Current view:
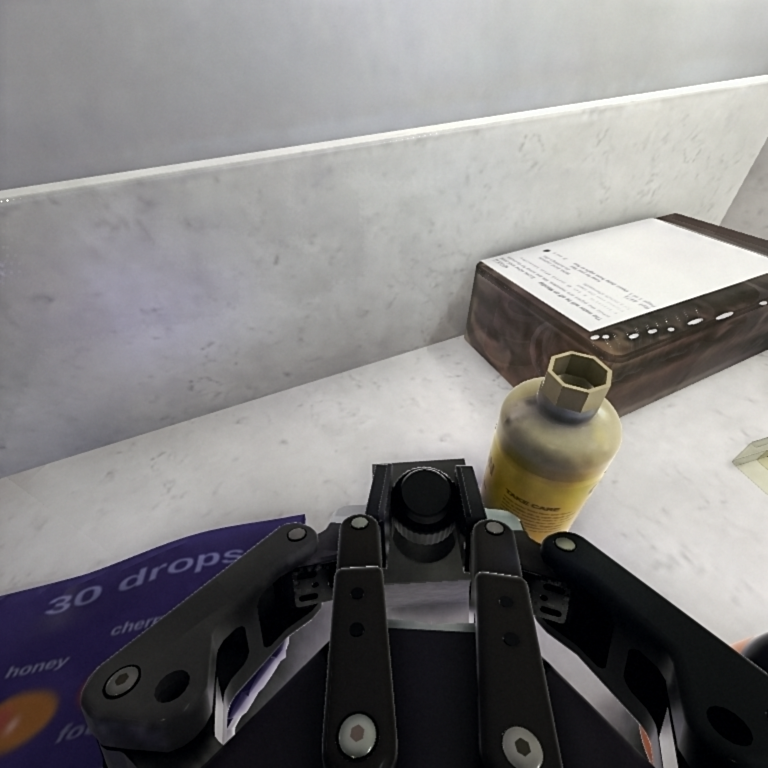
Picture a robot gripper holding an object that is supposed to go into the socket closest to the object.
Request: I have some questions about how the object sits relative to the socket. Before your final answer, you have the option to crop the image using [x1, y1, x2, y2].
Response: [320, 440, 480, 600]
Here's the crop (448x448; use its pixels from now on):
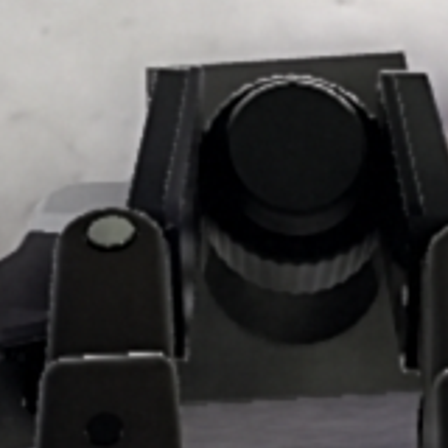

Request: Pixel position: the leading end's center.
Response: (292, 197)

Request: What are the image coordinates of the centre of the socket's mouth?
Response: (291, 250)

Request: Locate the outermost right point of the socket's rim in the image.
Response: (384, 259)

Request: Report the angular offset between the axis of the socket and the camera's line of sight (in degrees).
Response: 25 degrees

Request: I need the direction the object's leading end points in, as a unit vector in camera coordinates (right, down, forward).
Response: [0.07, 0.61, 0.79]

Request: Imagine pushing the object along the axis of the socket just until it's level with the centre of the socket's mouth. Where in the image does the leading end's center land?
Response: (289, 262)

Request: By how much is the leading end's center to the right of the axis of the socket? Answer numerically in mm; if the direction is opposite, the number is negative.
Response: -0.3

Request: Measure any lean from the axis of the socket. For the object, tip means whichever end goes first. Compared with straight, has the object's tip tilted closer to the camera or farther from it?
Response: Farther from the camera.

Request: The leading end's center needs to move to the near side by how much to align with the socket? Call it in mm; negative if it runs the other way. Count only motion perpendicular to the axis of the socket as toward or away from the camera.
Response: -2.0

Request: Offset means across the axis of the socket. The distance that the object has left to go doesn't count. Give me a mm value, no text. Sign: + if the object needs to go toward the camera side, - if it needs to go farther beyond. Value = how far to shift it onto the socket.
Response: -2.0

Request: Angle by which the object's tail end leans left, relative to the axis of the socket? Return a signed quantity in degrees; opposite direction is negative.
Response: 0

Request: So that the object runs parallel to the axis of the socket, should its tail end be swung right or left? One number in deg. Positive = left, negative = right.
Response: 0
